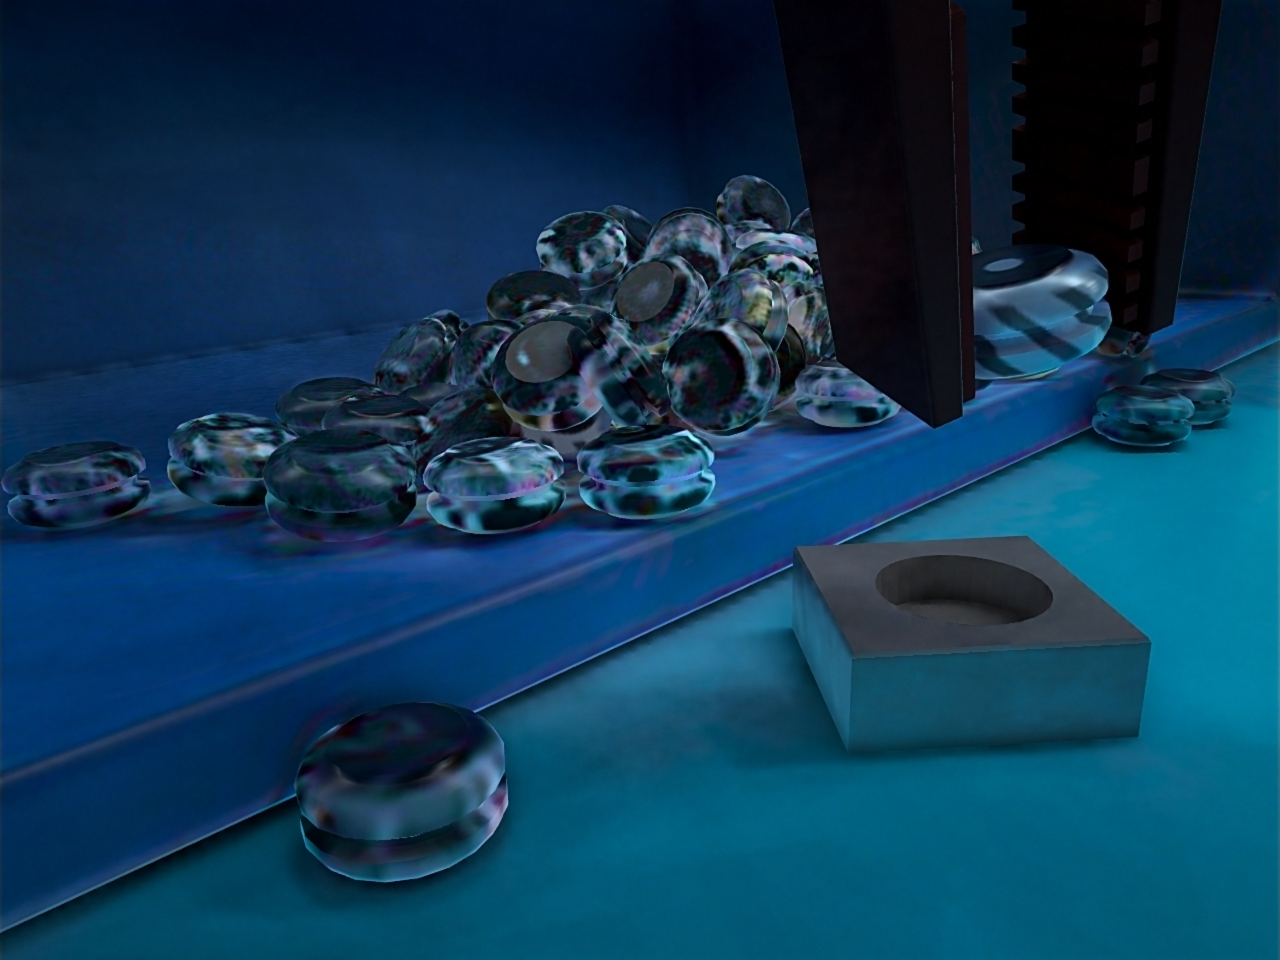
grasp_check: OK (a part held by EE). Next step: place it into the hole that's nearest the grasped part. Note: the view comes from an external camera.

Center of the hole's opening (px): [961, 587]
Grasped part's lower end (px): [1014, 356]
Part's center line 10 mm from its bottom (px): [1005, 280]
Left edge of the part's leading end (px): [933, 366]
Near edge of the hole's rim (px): [957, 623]
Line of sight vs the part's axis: 68°
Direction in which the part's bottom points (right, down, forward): [0.27, 0.87, 0.40]
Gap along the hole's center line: 32.3 mm
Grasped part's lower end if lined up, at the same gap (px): [979, 354]
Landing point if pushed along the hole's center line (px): [994, 591]

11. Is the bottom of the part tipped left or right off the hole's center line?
Right

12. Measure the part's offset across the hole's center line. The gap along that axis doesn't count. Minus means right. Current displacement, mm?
-4.2 mm

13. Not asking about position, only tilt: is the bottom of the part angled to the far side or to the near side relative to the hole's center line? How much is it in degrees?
Far side, 11°

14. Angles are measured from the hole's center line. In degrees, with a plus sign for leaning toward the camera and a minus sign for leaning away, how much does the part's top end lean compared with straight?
+11°
